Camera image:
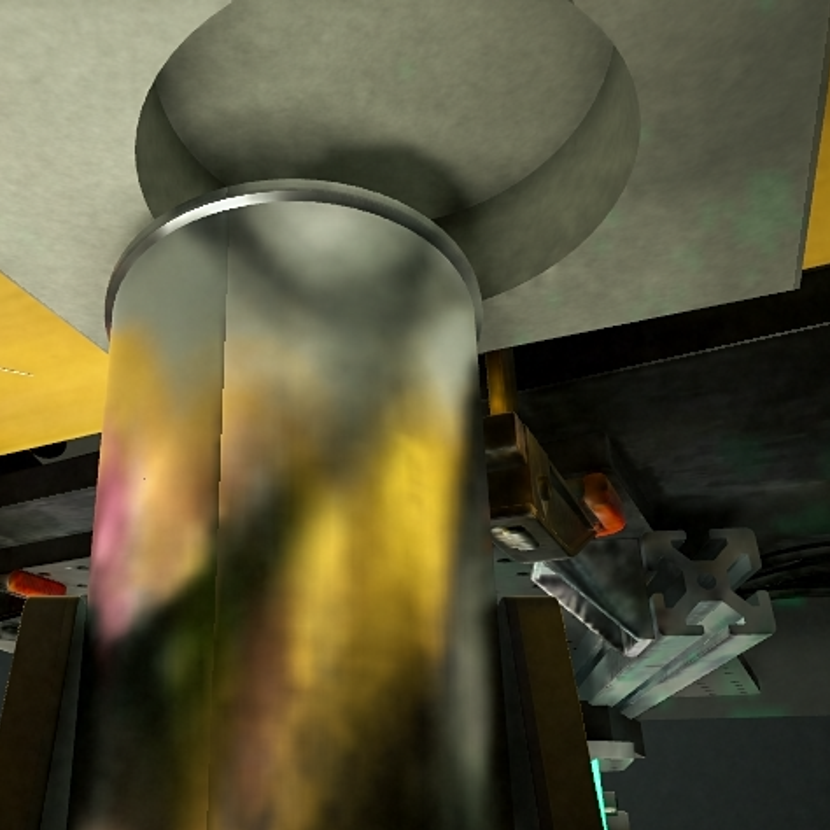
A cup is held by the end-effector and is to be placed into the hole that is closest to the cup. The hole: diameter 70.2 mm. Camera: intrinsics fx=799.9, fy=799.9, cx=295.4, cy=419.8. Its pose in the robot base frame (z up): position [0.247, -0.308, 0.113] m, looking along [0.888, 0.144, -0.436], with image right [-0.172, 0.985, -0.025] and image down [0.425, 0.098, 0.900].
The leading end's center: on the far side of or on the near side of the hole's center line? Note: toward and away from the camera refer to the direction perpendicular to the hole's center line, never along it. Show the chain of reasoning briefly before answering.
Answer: Leading end at [293, 330], hole at [380, 186]
Gap along the axis ≈ 6.1 mm
Pushed straight in, it lands at [294, 301]
Its miss has a component of 113.6 px to the far side
Scale that way ≈ 3.87 px/mm
Offset = 113.6 / 3.87 = 29.4 mm
So: far side
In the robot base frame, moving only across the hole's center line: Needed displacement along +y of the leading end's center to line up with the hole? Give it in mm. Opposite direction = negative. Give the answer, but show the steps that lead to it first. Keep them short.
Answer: Move right ≈ 13.6 mm, along [-0.21, 0.98, 0.00]
Move to the far side ≈ -29.3 mm, along [0.98, 0.21, 0.00]
y: 13.6 × 0.98 + -29.3 × 0.21 = 7.2 mm
So: 7.2
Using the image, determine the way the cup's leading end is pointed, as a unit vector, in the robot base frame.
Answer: [0.17, 0.01, -0.99]
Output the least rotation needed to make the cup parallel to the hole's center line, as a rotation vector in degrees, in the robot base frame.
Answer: [-1, 10, 0]
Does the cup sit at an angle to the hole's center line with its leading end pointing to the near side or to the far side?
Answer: far side
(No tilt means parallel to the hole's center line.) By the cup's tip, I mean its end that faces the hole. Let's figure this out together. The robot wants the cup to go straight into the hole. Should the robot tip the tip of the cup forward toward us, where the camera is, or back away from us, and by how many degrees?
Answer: Forward toward us, 9 degrees.
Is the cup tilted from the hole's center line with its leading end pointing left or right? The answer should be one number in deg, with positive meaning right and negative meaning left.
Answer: -1
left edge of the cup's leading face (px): [110, 333]
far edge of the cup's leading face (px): [299, 434]
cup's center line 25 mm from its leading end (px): [292, 450]
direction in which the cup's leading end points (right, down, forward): [0.01, -0.82, 0.58]
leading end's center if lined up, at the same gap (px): [380, 220]
